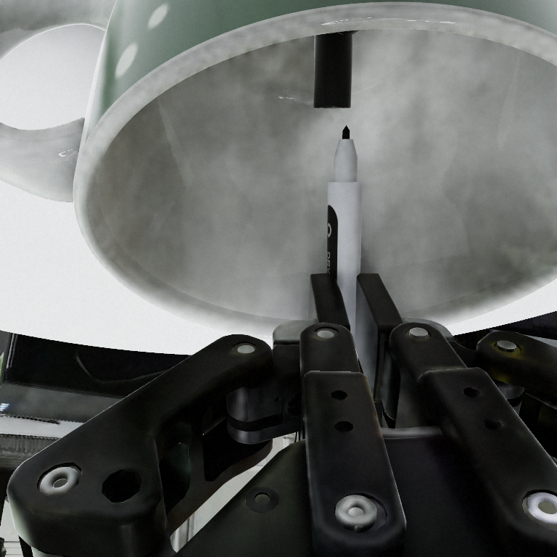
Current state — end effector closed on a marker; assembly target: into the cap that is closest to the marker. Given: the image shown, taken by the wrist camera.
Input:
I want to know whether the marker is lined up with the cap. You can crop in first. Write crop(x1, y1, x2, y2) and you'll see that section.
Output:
crop(280, 90, 440, 250)
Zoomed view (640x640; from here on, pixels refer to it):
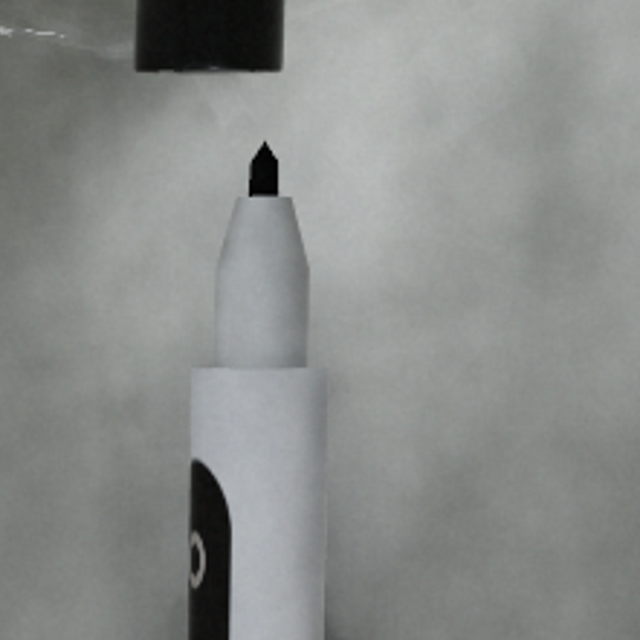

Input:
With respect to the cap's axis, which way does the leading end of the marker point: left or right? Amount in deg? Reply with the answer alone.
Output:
left, 0.6 degrees

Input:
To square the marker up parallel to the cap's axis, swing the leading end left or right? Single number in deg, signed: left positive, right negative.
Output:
-0.6
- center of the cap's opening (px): (208, 72)
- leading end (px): (264, 140)
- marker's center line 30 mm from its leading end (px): (256, 559)
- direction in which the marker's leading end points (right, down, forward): [0.00, -0.98, -0.19]
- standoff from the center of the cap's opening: 4 mm
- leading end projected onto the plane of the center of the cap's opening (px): (266, 74)
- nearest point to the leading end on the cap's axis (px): (206, 140)
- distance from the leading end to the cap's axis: 8 mm
